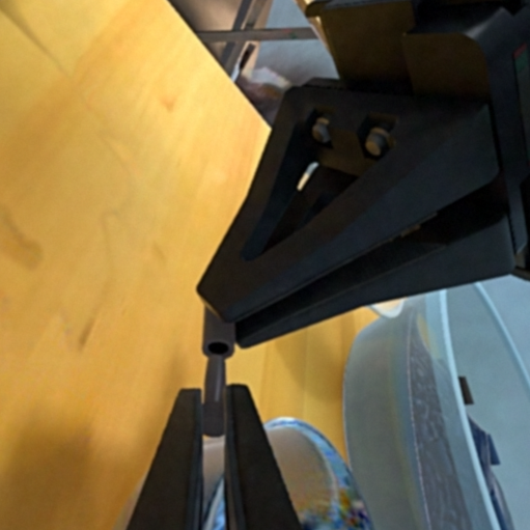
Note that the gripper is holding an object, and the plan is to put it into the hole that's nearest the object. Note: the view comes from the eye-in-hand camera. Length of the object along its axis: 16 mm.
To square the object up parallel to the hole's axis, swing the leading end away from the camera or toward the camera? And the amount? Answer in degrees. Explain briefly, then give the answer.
If it were straight, the object would be seen about 54° from end-on
It's seen about 49° from end-on
Its rear end leans 54 - 49 = 5° toward the camera, so its leading end points away from the camera
Answer: 5° toward
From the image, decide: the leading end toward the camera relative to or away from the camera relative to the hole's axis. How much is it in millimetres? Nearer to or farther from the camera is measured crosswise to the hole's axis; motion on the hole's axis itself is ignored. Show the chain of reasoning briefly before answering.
Leading end at [216, 362], hole at [218, 349]
Gap along the axis ≈ 6.5 mm
Pushed straight in, it lands at [217, 338]
Its miss has a component of 11.0 px toward the camera
Scale that way ≈ 2.66 px/mm
Offset = 11.0 / 2.66 = 4.1 mm
Answer: 4.1 mm toward
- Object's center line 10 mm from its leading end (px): [214, 400]
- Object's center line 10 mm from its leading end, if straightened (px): [214, 403]
